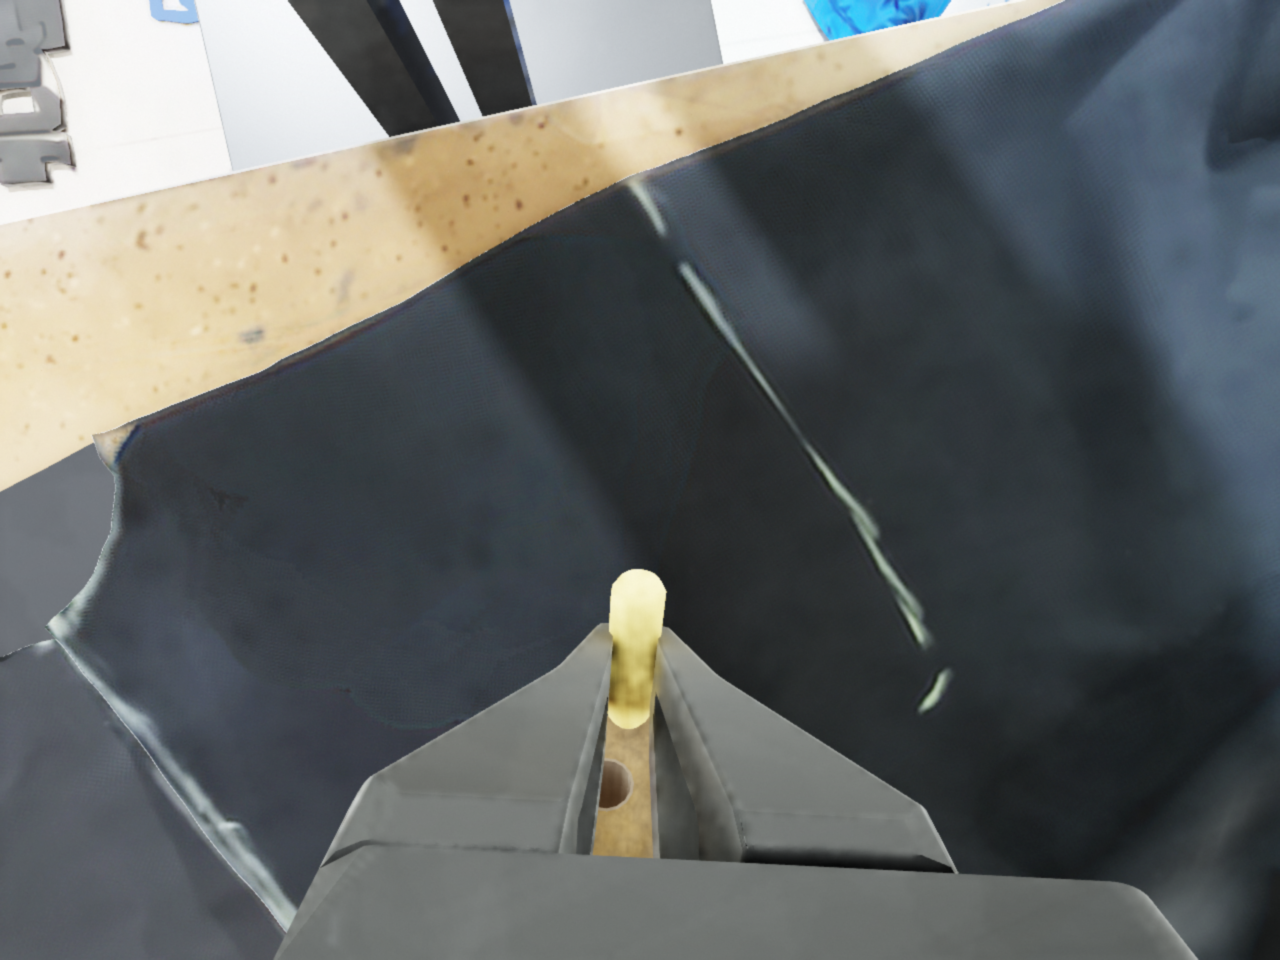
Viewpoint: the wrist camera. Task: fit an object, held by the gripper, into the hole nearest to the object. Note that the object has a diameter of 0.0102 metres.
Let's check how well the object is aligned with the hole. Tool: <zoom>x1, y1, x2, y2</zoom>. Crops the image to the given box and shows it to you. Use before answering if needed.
<zoom>430, 580, 740, 890</zoom>
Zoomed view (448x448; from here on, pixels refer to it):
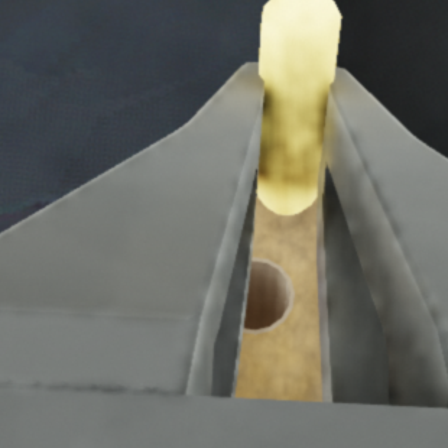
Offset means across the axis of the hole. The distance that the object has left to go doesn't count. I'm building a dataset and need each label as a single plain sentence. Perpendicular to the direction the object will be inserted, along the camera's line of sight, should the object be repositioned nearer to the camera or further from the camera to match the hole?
It should be repositioned nearer to the camera.
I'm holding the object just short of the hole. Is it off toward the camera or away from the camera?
It's off away from the camera.
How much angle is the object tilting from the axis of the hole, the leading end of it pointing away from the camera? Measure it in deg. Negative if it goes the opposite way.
0
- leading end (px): (285, 197)
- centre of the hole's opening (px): (253, 294)
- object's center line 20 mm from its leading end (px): (294, 104)
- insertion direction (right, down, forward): [-0.05, 0.85, 0.53]
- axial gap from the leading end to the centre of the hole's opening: 14.6 mm
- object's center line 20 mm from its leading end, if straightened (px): (292, 105)
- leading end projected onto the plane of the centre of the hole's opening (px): (282, 257)
